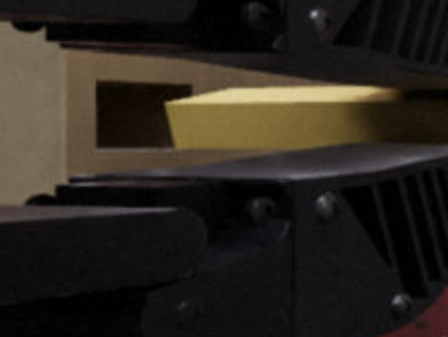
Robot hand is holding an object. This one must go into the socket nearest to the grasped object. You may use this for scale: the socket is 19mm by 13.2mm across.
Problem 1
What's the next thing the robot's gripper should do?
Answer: Swing the object's back end 3 deg further from the camera, pivoting on its leading end. Roll it 13 deg clockwise, as seen from its back end. Shift the object 1.7 mm further from the camera. Then slide it straight in.

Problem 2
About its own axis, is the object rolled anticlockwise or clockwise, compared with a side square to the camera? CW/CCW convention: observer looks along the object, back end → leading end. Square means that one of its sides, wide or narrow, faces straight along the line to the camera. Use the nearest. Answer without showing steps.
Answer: Anticlockwise
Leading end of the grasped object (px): x=203, y=117
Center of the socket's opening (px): x=146, y=116
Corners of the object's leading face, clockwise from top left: x=161, y=103, x=232, y=88, x=242, y=130, x=172, y=148
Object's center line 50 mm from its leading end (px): x=435, y=115
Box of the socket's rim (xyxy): [96, 79, 192, 151]
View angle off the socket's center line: 42 deg
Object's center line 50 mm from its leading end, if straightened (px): x=444, y=115
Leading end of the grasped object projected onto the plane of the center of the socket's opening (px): x=137, y=117
